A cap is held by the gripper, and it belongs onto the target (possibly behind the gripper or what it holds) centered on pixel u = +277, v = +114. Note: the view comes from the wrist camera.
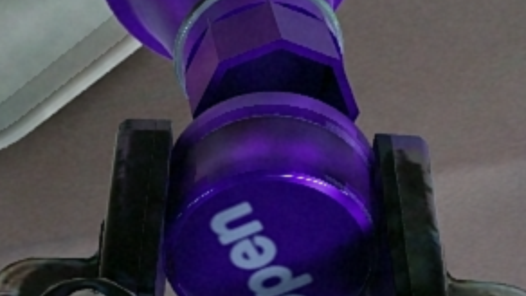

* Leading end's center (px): x=272, y=185
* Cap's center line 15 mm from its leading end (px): x=271, y=250
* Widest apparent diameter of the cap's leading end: 215 px
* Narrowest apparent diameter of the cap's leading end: 179 px
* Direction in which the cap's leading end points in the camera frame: [0.01, -0.58, 0.82]
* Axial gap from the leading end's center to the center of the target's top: 13.2 mm
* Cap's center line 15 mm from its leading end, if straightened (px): x=289, y=249
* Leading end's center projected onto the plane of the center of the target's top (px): x=259, y=135

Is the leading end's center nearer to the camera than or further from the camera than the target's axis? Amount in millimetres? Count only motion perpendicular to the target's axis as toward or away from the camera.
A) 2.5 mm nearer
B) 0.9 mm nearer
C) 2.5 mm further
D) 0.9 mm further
C

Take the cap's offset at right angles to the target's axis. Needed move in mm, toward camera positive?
2.5 mm
